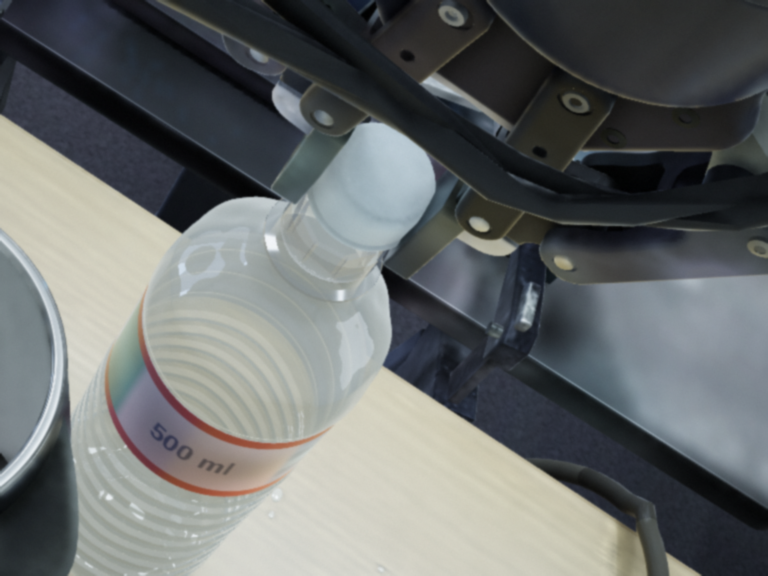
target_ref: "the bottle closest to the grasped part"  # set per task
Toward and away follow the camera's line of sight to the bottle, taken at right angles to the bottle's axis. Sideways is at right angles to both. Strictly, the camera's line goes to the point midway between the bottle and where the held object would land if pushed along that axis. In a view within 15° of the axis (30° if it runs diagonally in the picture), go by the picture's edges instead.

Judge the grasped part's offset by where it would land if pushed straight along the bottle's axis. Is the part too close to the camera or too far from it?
Too far
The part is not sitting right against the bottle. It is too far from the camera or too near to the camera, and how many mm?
Too far from the camera, by 7.1 mm.
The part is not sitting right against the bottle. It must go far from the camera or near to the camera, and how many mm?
Near to the camera, by 7.1 mm.
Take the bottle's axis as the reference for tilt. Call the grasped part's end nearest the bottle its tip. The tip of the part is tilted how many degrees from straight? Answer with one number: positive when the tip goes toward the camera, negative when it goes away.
-10.9°
